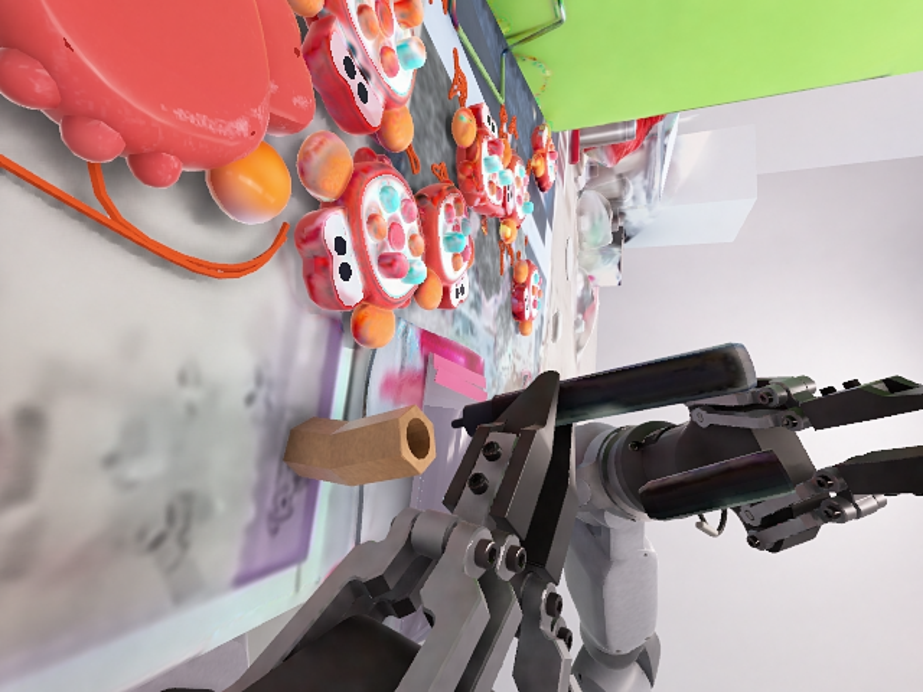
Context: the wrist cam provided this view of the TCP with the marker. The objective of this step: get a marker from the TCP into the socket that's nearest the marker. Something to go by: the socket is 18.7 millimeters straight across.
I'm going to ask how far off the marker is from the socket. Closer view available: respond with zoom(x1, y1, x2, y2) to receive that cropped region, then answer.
zoom(300, 240, 610, 550)
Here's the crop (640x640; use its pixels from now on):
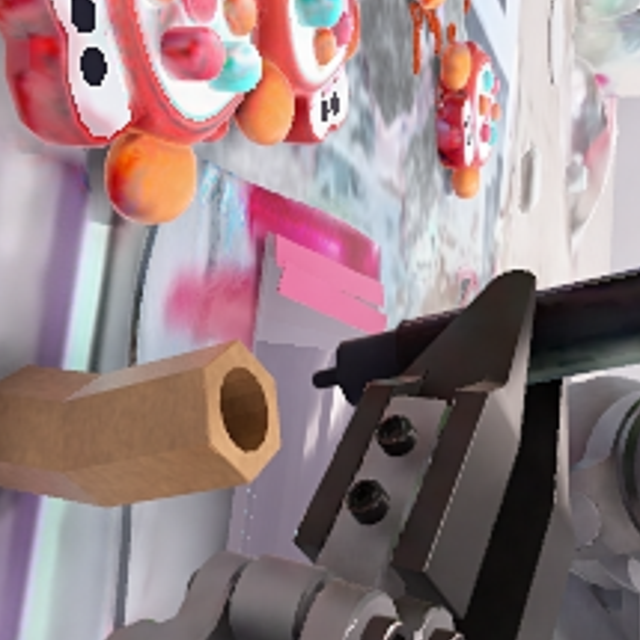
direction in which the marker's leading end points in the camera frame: [-0.87, 0.26, 0.41]

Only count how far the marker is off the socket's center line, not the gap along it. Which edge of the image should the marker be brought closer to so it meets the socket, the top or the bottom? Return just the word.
bottom
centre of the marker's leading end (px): [312, 381]
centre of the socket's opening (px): [245, 408]

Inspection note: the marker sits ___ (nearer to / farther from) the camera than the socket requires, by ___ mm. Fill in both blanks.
Nearer to, 11 mm

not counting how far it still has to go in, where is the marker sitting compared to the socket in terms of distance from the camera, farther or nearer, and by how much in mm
nearer, 11 mm
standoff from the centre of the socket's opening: 23 mm
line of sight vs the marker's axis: 62 degrees
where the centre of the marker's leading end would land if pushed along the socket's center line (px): [214, 403]

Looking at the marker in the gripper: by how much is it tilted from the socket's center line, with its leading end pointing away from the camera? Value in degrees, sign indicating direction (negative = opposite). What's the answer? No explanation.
0

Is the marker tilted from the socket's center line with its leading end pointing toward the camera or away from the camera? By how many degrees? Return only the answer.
0 degrees
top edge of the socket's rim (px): [237, 366]
